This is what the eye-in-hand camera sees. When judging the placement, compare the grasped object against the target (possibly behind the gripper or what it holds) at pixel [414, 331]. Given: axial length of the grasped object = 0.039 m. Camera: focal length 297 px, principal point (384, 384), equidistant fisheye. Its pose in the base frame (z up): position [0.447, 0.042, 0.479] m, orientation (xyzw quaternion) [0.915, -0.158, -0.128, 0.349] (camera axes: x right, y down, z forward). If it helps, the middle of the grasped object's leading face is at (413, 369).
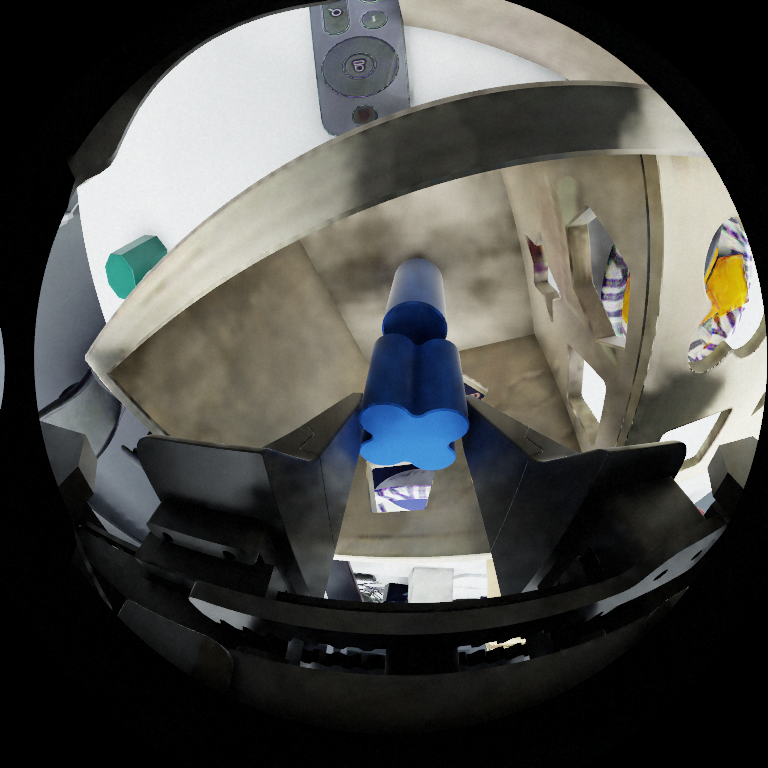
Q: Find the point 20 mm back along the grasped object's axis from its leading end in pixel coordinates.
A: (412, 402)

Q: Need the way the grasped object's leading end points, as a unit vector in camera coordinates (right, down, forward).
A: [0.10, -0.68, 0.73]

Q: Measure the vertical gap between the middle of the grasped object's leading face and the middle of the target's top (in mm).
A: 9.1

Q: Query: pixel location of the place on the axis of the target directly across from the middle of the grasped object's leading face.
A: (413, 343)

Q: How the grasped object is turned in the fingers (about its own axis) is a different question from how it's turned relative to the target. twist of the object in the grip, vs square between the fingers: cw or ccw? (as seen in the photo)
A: cw

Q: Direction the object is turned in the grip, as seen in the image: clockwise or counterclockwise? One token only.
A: clockwise

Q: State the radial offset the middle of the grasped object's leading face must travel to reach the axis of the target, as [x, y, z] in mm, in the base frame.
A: [4.5, 13.3, 0.0]

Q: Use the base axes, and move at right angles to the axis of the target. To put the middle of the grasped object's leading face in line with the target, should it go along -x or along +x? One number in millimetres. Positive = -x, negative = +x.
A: -4.5

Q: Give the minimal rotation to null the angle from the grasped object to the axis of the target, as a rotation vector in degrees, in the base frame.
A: [0, -2, 0]

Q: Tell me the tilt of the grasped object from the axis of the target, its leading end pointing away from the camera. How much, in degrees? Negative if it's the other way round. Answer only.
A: 0

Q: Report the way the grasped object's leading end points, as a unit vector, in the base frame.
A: [-0.03, 0.01, -1.00]

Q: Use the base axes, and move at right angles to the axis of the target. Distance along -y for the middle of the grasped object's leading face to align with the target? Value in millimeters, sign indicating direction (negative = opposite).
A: -13.3

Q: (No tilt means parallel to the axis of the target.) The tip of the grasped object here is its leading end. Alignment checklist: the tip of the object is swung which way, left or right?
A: left

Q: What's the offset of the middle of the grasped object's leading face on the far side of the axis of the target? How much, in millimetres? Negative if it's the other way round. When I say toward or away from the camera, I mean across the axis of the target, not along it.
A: +14.0

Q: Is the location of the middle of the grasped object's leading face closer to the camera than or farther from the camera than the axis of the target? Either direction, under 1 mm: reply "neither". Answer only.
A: farther

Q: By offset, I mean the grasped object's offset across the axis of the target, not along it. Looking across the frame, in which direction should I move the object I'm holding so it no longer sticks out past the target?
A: To the left.

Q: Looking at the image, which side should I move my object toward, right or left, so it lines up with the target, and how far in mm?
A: Left, 0.9 mm

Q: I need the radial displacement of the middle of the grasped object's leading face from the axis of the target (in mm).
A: 14.1

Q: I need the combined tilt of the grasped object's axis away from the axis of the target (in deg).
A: 2
